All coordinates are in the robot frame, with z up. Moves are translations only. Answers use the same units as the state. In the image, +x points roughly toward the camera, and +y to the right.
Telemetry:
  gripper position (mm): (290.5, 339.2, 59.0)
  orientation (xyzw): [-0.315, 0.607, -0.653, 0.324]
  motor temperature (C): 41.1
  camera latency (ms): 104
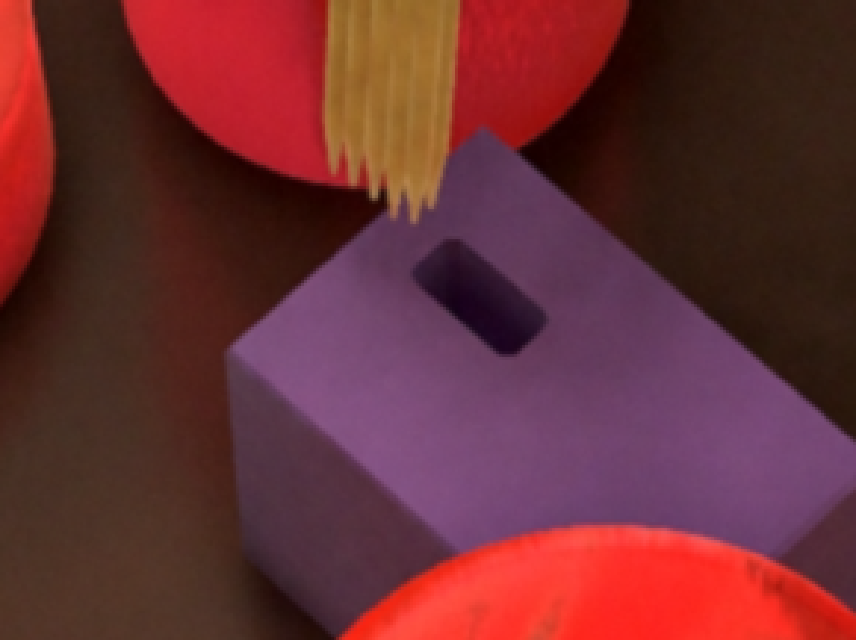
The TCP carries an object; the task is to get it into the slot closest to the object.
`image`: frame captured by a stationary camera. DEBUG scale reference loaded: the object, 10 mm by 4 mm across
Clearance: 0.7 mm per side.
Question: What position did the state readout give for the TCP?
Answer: (290.5, 339.2, 59.0)

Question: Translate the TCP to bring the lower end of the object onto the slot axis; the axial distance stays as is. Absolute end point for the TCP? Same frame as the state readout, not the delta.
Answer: (294.8, 346.7, 59.0)

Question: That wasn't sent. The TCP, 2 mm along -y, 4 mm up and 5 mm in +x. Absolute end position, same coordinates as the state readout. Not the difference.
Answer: (295.5, 337.2, 63.0)
